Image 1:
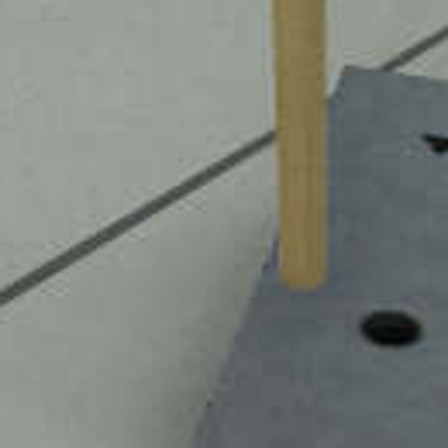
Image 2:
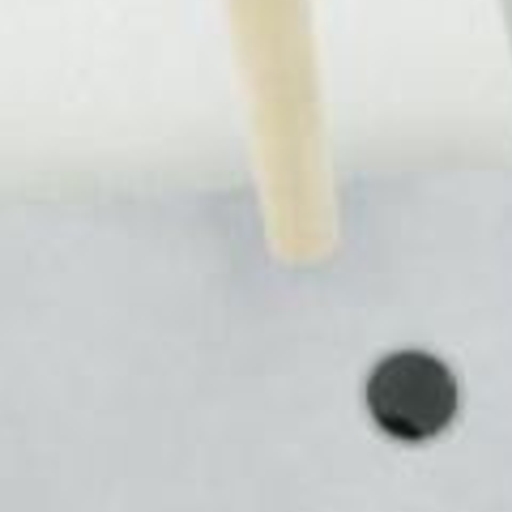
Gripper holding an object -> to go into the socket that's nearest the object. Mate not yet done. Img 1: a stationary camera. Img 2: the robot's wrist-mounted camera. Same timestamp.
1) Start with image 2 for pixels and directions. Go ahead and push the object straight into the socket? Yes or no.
No. Tilt the object's top 8° to the right, pivoting on its leading end. Shift the object 11 mm to the right and 5 mm toward the viewer. Then guide it straight in.
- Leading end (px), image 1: (303, 277)
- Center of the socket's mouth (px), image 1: (390, 329)
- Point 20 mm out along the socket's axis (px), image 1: (406, 177)
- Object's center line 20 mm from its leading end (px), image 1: (301, 126)
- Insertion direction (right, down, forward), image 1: [-0.11, 0.84, 0.52]
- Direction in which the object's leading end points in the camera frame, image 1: [-0.05, 0.77, 0.64]
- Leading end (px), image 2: (303, 235)
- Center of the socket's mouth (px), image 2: (412, 394)
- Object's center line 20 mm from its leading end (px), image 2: (286, 129)
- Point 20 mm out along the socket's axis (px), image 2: (447, 311)
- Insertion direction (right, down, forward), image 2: [-0.07, 0.35, 0.93]
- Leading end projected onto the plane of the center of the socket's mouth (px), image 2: (289, 281)
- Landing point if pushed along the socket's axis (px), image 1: (297, 356)
